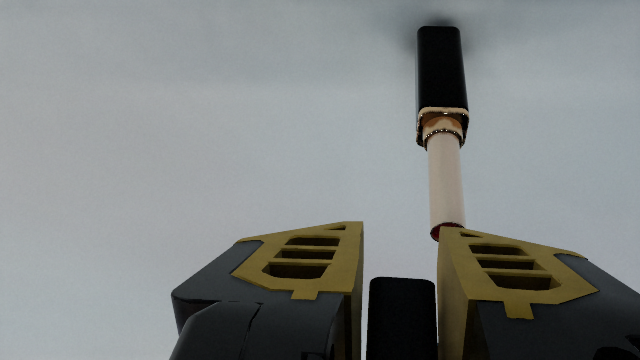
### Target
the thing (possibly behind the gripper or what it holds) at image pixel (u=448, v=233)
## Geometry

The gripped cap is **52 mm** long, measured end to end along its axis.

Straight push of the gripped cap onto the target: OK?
Not yet. Move the gripped cap 11.8 mm right and 2.6 mm farther from the camera. Then slide it straight on.
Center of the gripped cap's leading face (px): (400, 295)
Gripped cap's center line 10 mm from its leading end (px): (400, 334)
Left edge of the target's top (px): (429, 233)
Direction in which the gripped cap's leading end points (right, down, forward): [0.10, -0.73, 0.67]
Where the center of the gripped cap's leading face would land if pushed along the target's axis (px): (401, 227)
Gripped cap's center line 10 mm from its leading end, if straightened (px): (400, 334)
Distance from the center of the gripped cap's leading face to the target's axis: 12.1 mm
